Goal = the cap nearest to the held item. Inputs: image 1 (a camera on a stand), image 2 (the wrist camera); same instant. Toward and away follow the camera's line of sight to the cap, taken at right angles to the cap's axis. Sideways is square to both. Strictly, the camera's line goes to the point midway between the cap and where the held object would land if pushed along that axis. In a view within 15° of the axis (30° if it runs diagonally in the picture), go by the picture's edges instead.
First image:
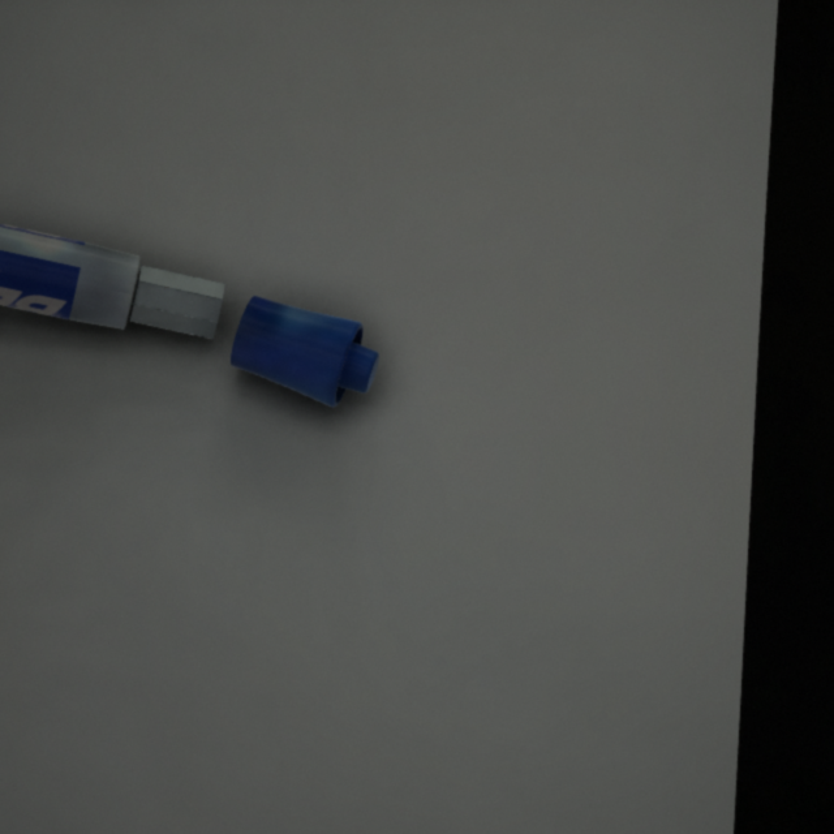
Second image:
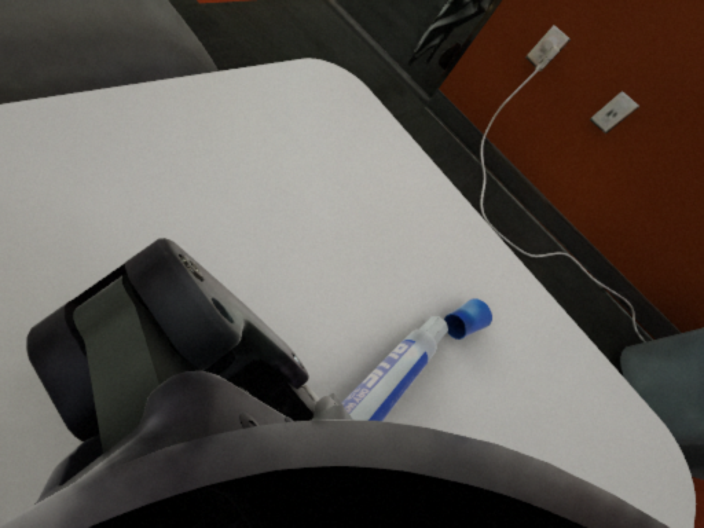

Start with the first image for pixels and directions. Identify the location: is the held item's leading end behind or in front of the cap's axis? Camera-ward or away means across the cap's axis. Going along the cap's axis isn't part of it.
Behind
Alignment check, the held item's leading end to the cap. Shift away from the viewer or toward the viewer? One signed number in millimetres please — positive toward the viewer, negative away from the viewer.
5.9
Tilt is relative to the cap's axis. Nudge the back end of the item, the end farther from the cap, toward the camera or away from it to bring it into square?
Away from it
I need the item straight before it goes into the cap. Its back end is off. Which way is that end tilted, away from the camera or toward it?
Toward the camera.
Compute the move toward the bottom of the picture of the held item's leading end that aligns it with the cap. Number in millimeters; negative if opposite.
2.2
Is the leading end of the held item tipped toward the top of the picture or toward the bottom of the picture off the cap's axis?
Up
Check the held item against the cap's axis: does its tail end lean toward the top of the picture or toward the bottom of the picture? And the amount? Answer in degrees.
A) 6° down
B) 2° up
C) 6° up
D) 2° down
A
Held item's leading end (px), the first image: [218, 311]
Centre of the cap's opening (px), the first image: [243, 330]
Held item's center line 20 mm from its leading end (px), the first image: [126, 291]
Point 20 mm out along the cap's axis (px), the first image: [155, 301]
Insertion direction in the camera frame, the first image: [0.94, 0.31, -0.11]
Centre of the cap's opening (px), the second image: [454, 326]
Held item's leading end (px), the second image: [437, 325]
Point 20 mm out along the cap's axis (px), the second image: [432, 339]
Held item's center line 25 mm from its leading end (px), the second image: [417, 348]
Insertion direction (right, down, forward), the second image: [0.78, -0.25, 0.57]
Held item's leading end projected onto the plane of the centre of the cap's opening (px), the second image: [445, 321]
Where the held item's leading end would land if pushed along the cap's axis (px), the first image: [251, 322]
